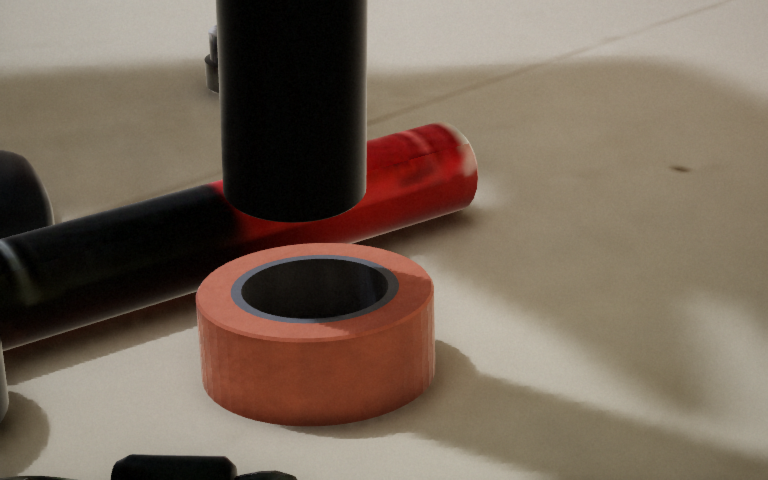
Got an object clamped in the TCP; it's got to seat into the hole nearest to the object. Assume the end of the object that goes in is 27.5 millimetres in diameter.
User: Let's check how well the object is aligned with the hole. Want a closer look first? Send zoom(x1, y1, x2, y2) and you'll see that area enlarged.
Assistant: zoom(140, 0, 550, 410)
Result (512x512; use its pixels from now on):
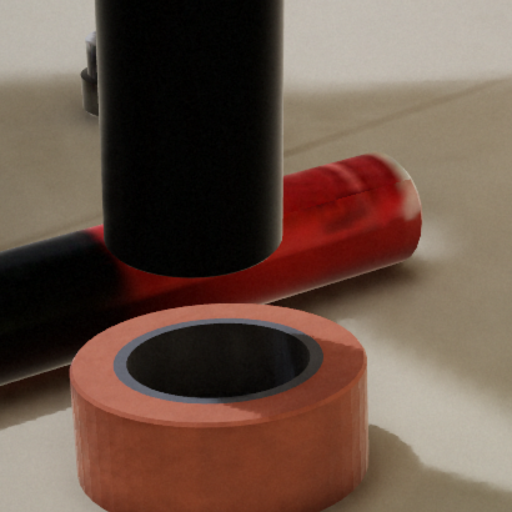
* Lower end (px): x=193, y=238
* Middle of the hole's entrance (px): x=218, y=359
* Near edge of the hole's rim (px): x=220, y=397
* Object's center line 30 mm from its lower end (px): x=190, y=56
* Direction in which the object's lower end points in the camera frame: [-0.01, 0.88, 0.48]
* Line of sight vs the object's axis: 63°
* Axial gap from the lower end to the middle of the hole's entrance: 19.5 mm
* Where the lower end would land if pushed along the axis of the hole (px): x=199, y=353

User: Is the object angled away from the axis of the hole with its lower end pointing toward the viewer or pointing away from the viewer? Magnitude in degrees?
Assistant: Away, 6°

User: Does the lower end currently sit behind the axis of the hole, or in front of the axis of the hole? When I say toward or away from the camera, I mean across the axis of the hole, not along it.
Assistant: Behind

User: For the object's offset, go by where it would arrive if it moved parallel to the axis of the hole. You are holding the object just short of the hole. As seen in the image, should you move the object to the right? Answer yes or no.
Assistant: Yes

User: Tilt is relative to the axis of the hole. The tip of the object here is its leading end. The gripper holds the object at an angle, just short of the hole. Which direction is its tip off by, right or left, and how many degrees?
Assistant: Left, 2 degrees
